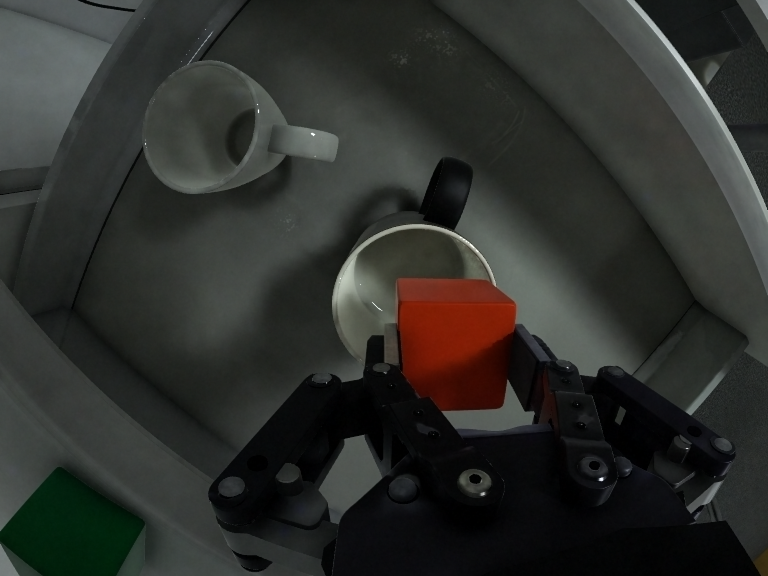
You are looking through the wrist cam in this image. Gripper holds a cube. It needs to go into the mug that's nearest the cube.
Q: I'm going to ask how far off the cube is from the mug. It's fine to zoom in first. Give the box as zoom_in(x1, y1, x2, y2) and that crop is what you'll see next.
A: zoom_in(270, 120, 620, 470)
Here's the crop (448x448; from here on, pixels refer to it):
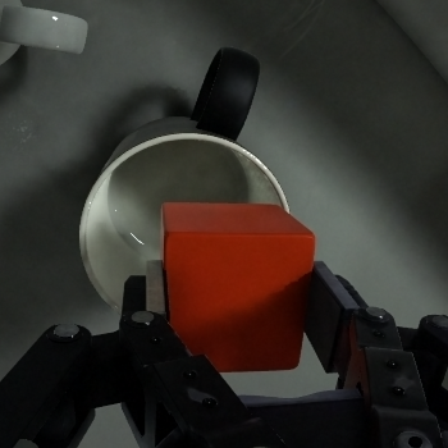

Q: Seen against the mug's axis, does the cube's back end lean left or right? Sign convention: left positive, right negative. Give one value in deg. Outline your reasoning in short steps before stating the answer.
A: Leading end at (217, 261)
30 mm back along its center line: (229, 286)
If it were straight, that would be at (228, 292)
The difference has a component of 2.2 px right
At about 2.77 px/mm, that's 2.2 / 2.77 = 0.8 mm
Its back end leans asin(0.8 / 30) = 2° that way, so its leading end points left
=> -2

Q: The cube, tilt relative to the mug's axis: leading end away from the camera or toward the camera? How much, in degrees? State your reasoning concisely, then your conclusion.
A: If it were straight, the cube would be seen about 23° from end-on
It's seen about 20° from end-on
Its back end leans 23 - 20 = 3° toward the camera, so its leading end points away from the camera
=> away, 3°

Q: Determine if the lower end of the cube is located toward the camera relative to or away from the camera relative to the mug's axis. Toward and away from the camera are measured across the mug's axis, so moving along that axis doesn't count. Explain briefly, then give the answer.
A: Leading end at (217, 261), mug at (186, 241)
Gap along the axis ≈ 3.2 mm
Pushed straight in, it lands at (216, 258)
Its miss has a component of 24.4 px away from the camera
Scale that way ≈ 2.22 px/mm
Offset = 24.4 / 2.22 = 11.0 mm
=> away

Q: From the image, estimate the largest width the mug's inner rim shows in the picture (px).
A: 202 px

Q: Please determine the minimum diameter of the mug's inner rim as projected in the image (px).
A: 189 px

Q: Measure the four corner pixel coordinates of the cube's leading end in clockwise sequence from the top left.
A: (161, 201), (278, 203), (268, 315), (158, 315)

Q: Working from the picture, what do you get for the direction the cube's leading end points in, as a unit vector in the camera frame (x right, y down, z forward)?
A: [0.00, -0.22, 0.98]

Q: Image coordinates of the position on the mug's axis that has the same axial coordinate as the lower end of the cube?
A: (187, 244)

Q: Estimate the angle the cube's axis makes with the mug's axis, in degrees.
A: 4°
